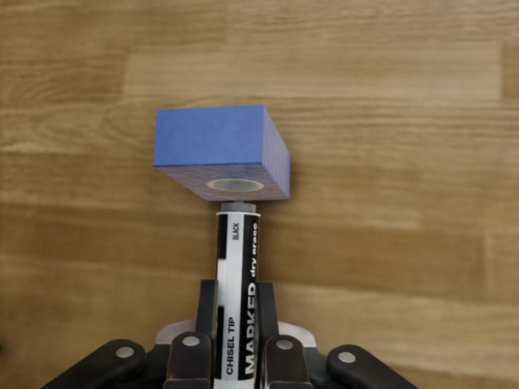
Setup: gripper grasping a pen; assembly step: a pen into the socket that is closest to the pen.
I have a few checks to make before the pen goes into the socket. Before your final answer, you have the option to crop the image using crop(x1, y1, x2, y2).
crop(130, 130, 360, 360)
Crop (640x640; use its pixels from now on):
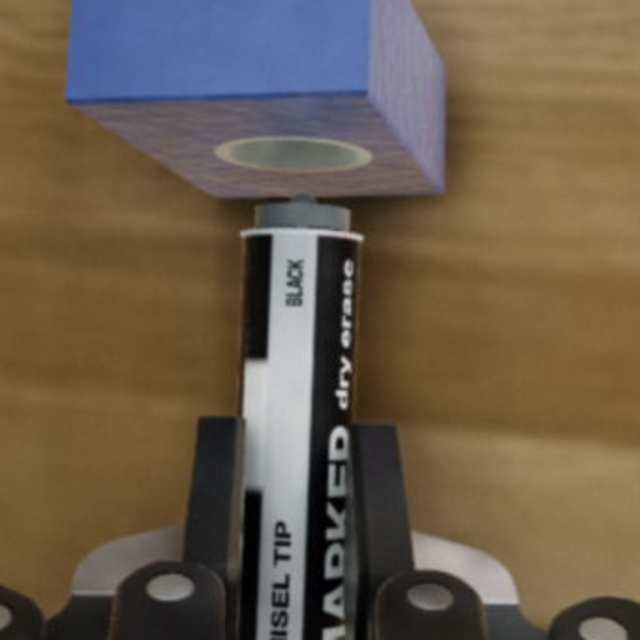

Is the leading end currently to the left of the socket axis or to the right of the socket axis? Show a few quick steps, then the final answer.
Leading end at (303, 191), socket at (293, 155)
Gap along the axis ≈ 4.0 mm
Pushed straight in, it lands at (304, 165)
Its miss has a component of 11.0 px to the right
Scale that way ≈ 6.94 px/mm
Offset = 11.0 / 6.94 = 1.6 mm
=> right

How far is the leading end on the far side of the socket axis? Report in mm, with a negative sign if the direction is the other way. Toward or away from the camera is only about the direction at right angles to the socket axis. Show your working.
Leading end at (303, 191), socket at (293, 155)
Gap along the axis ≈ 4.0 mm
Pushed straight in, it lands at (304, 165)
Its miss has a component of 9.4 px further from the camera
Scale that way ≈ 1.5 px/mm
Offset = 9.4 / 1.5 = 6.3 mm
=> 6.3

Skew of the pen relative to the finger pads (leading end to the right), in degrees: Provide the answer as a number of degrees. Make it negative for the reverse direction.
0

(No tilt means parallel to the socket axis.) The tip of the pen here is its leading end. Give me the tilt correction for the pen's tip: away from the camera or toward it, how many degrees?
Away from the camera, 4°

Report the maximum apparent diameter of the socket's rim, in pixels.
134

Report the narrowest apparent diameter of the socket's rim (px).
29

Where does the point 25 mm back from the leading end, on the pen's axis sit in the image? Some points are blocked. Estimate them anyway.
(296, 364)

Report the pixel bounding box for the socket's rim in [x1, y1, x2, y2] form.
[226, 139, 360, 169]

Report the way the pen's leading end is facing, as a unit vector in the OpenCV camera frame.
[0.03, -0.99, 0.14]
